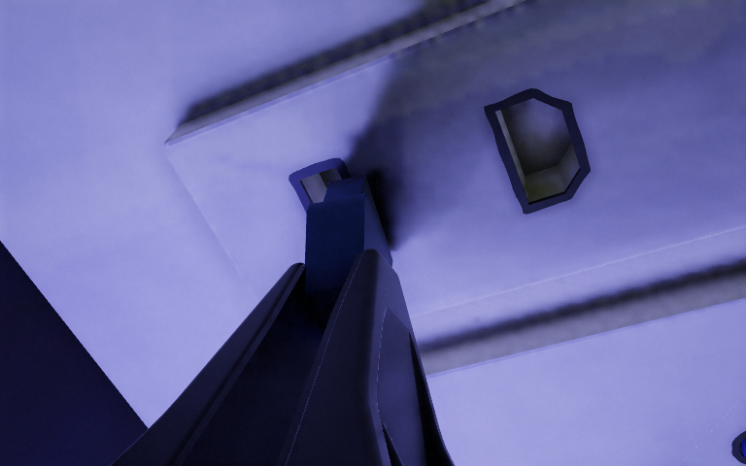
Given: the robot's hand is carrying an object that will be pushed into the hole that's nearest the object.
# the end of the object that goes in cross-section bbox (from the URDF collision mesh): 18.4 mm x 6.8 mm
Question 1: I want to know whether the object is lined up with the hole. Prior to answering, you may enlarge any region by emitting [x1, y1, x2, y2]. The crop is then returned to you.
[300, 80, 520, 300]
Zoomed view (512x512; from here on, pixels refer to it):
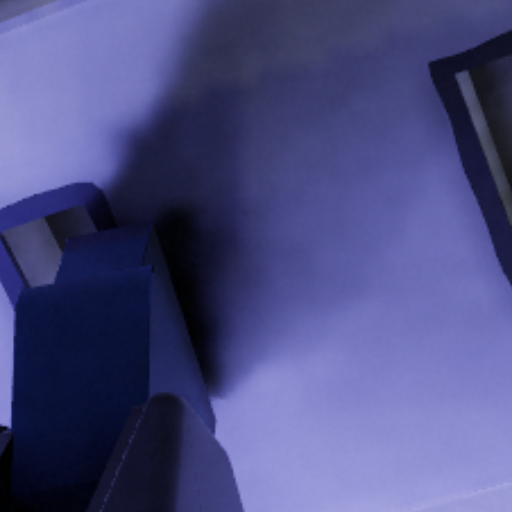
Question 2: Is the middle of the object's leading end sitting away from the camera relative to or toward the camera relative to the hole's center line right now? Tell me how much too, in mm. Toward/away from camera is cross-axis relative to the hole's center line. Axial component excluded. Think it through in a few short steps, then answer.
Leading end at [143, 332], hole at [93, 322]
Gap along the axis ≈ 2.2 mm
Pushed straight in, it lands at [147, 318]
Its miss has a component of 18.4 px toward the camera
Scale that way ≈ 10.95 px/mm
Offset = 18.4 / 10.95 = 1.7 mm
Final answer: Toward, 1.7 mm
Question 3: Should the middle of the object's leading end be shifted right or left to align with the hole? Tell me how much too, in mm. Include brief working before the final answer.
Leading end at [143, 332], hole at [93, 322]
Gap along the axis ≈ 2.2 mm
Pushed straight in, it lands at [147, 318]
Its miss has a component of 51.5 px right
Scale that way ≈ 12.86 px/mm
Offset = 51.5 / 12.86 = 4.0 mm
Final answer: Left, 4.0 mm
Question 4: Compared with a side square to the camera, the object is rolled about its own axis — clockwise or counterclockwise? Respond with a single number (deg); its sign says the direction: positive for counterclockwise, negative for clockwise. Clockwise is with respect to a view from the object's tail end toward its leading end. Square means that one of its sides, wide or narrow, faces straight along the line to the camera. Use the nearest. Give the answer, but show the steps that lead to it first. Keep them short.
Across its leading end, its midline runs from [102, 340] to [186, 324]
Square to the camera, that would run from [101, 323] to [186, 341]
So it's rolled about 27° counterclockwise
Final answer: +27
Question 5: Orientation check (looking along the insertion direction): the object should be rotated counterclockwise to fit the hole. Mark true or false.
True
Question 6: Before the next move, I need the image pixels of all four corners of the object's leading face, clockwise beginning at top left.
[66, 237], [152, 220], [217, 421], [135, 435]
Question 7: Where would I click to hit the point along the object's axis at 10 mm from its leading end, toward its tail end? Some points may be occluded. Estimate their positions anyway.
[127, 406]
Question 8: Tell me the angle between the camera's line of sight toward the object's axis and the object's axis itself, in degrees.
33°
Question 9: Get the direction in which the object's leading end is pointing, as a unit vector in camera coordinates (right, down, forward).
[0.10, -0.54, 0.84]
